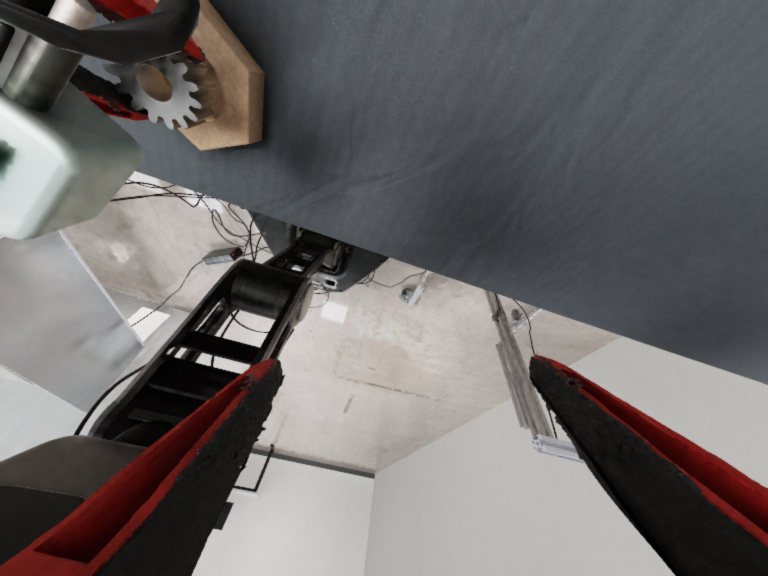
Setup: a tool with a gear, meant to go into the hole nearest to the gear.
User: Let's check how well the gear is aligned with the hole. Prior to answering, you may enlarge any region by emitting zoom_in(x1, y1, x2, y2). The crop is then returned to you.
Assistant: zoom_in(90, 0, 300, 210)
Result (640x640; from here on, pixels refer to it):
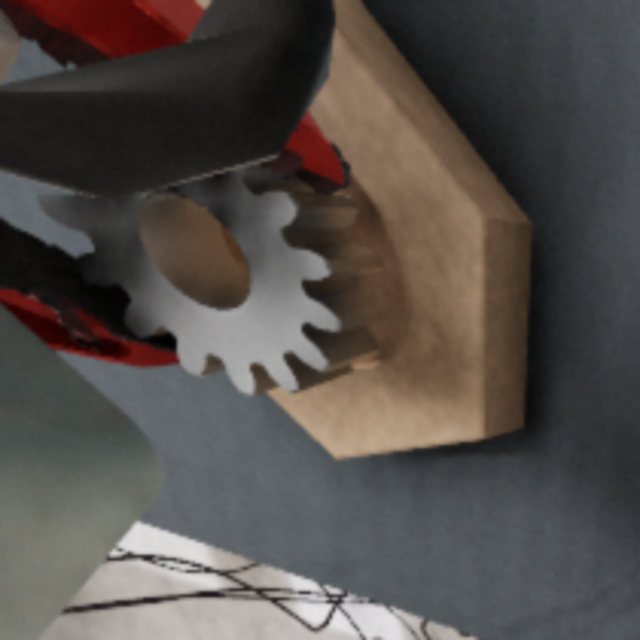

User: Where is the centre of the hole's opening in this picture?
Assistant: (309, 251)

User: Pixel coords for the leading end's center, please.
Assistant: (269, 249)

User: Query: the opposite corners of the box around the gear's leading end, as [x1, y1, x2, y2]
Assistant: [129, 93, 390, 375]

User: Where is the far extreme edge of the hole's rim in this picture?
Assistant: (220, 246)

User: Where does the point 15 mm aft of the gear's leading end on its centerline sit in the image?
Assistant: (228, 251)

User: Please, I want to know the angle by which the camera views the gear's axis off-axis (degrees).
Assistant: 26

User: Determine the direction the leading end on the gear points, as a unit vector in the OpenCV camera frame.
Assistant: [-0.14, -0.69, 0.71]

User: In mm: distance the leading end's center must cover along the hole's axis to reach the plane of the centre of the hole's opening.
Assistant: 20 mm

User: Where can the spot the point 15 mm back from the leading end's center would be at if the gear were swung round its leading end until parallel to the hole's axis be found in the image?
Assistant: (205, 245)

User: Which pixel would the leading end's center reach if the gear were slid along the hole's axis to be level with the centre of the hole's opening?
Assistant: (340, 253)

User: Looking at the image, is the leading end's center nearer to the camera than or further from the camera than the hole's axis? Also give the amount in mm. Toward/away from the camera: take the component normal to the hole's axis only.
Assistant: 8 mm nearer

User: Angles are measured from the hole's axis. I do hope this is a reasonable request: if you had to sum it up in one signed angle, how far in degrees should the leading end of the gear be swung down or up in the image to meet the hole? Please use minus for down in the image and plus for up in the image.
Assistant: -2°

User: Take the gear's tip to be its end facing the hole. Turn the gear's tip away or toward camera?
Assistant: toward

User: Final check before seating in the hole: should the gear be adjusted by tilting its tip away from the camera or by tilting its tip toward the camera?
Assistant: It should be adjusted by tilting its tip 15° toward the camera.
